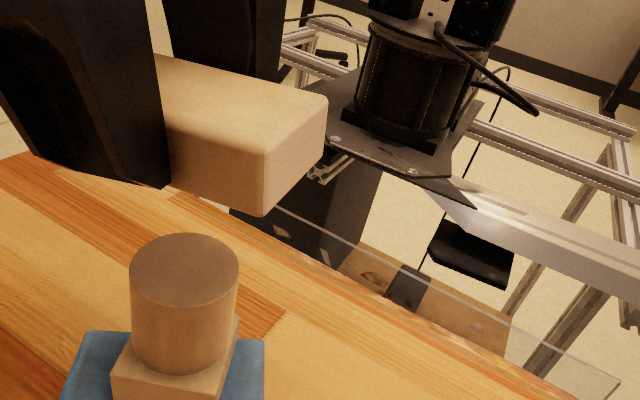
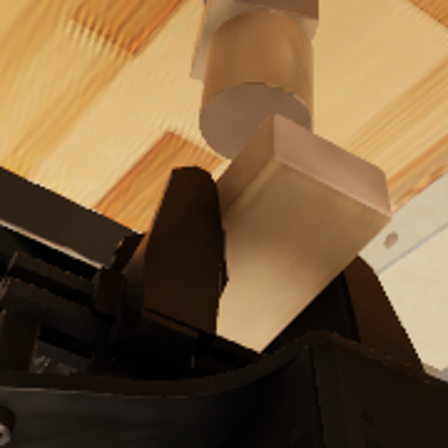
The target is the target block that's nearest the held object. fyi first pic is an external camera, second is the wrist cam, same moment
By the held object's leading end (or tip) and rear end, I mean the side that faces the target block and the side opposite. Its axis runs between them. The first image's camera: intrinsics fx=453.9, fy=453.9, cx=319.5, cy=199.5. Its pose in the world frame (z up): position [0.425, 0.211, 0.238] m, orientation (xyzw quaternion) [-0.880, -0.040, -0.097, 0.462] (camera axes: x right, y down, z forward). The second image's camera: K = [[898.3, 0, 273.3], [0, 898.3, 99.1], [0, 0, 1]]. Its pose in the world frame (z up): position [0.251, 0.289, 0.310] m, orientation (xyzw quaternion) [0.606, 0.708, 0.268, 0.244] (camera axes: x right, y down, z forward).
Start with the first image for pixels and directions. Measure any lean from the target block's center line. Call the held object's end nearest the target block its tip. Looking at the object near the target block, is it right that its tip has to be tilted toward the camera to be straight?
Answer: No
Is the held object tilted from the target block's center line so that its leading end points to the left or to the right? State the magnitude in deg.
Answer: 7° right
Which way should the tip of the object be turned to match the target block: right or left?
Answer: Left
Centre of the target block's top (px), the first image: (186, 265)
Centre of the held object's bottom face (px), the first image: (176, 148)
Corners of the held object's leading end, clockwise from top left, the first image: (21, 137), (118, 97), (324, 158), (262, 223)
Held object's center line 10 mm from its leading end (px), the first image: (172, 107)
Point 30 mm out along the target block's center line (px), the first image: (192, 174)
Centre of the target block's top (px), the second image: (256, 127)
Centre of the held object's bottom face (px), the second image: (250, 230)
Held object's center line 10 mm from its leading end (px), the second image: (249, 263)
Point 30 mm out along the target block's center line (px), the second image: (251, 218)
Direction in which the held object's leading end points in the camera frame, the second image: [0.00, -0.58, 0.81]
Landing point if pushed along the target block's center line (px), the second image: (256, 116)
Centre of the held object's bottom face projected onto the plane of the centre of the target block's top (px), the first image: (172, 264)
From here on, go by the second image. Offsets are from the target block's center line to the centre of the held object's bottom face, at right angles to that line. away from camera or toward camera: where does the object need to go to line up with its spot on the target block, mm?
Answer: away from camera, 3.8 mm
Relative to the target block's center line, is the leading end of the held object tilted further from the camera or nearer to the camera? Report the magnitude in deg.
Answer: 7° further
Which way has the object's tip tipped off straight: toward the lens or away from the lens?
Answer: Away from the lens, by 7°.
